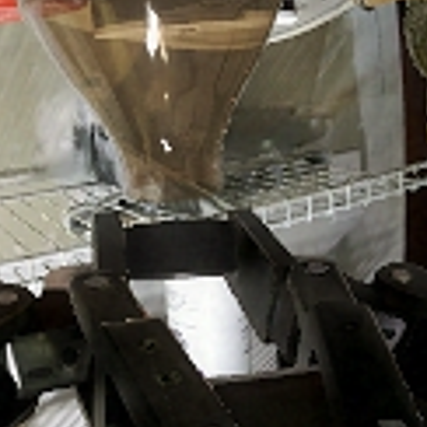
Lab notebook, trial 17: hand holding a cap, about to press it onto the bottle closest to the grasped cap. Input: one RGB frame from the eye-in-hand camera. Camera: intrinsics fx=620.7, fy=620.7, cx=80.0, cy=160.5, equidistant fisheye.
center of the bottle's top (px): (173, 190)
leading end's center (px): (178, 224)
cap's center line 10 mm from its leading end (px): (180, 263)
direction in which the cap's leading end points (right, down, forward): [-0.04, -0.98, 0.20]
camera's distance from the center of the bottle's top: 16.3 cm
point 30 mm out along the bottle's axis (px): (180, 297)
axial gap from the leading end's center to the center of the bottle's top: 8.4 mm
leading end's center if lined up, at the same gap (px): (175, 222)
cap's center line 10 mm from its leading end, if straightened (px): (180, 261)
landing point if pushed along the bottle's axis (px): (176, 193)
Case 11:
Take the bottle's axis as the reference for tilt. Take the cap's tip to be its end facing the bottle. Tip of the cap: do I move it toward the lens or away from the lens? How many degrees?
Toward the lens, 20°
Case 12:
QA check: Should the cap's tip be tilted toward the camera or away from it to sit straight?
The tip should be tilted 20° toward the camera.
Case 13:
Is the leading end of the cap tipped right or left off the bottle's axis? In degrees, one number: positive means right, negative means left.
0
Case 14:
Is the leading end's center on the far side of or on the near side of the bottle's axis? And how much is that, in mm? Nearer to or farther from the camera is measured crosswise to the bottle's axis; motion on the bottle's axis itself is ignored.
Unclear from this view: somewhere between 18.0 mm to the near side and 1.0 mm to the far side. I'd look again from closer, or from another side.
